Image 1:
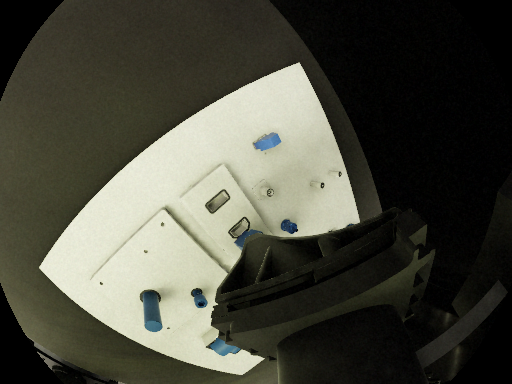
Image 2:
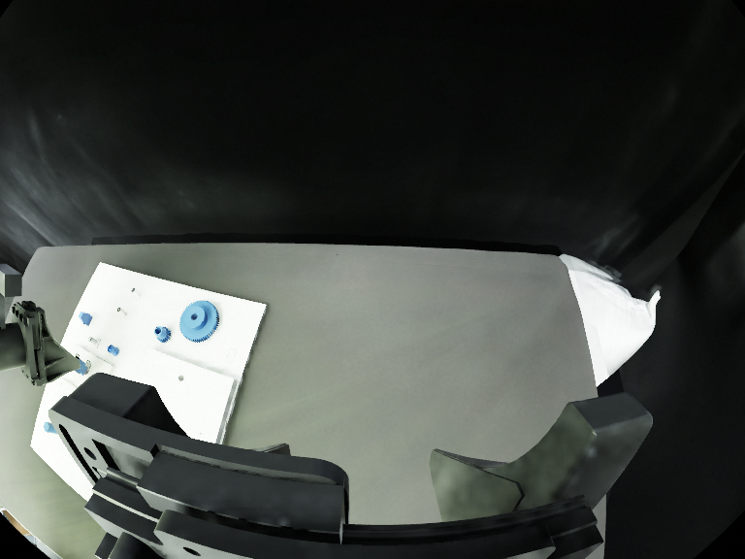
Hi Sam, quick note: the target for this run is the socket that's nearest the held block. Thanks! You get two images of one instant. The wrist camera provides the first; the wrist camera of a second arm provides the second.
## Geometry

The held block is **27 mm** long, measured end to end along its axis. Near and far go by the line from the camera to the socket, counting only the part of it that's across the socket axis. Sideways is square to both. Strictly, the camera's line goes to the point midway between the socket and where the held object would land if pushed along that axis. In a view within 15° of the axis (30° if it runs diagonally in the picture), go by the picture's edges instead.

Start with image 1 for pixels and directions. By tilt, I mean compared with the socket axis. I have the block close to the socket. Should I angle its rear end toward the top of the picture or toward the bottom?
Bottom
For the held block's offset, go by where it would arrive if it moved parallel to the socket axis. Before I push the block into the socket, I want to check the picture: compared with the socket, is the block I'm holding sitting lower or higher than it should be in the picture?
lower
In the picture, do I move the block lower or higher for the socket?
Move it higher in the picture.
